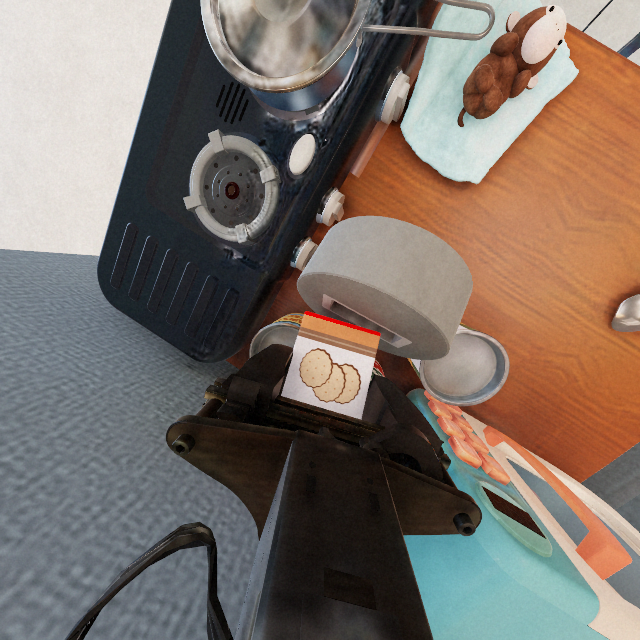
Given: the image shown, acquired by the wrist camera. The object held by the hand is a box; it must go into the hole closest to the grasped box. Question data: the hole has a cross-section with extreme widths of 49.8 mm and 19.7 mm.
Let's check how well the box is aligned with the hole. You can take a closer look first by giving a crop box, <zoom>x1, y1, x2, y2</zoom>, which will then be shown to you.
<zoom>250, 260, 430, 440</zoom>
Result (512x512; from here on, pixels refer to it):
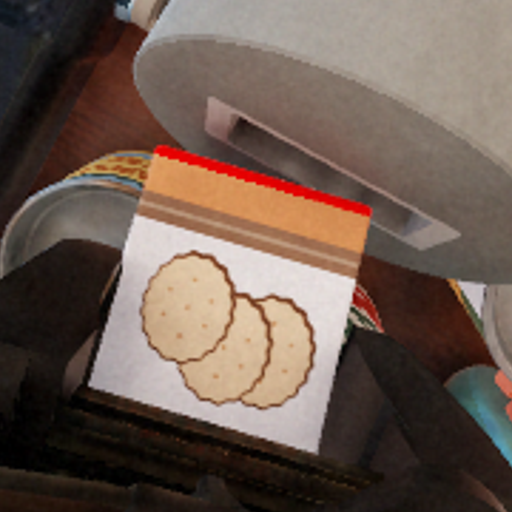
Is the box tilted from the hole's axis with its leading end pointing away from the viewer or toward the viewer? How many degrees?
3° toward
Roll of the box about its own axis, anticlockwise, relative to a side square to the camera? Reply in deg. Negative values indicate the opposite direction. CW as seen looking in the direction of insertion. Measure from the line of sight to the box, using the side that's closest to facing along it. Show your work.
Across its leading end, its midline runs from (158, 152) to (364, 213)
Square to the camera, that would run from (159, 155) to (367, 211)
So it's rolled about 6° clockwise
So: -6
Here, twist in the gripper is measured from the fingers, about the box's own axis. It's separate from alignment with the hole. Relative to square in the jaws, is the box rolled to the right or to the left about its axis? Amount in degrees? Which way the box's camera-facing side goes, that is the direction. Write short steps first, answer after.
Across its leading end, its midline runs from (158, 152) to (364, 213)
Square in the fingers, that would run from (158, 151) to (363, 213)
So it's rolled about 2° to the left
So: 2° left
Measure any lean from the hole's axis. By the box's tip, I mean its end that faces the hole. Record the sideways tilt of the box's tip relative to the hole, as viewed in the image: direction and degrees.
Left, 13°
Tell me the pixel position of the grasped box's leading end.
(261, 182)
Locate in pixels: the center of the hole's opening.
(322, 178)
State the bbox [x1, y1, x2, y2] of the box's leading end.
[158, 142, 378, 218]
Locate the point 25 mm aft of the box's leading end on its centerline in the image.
(232, 290)
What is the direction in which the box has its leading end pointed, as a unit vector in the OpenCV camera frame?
[0.28, -0.94, 0.21]
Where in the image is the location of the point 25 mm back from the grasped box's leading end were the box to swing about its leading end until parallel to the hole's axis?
(208, 280)
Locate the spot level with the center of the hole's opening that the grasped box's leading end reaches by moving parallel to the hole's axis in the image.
(276, 154)
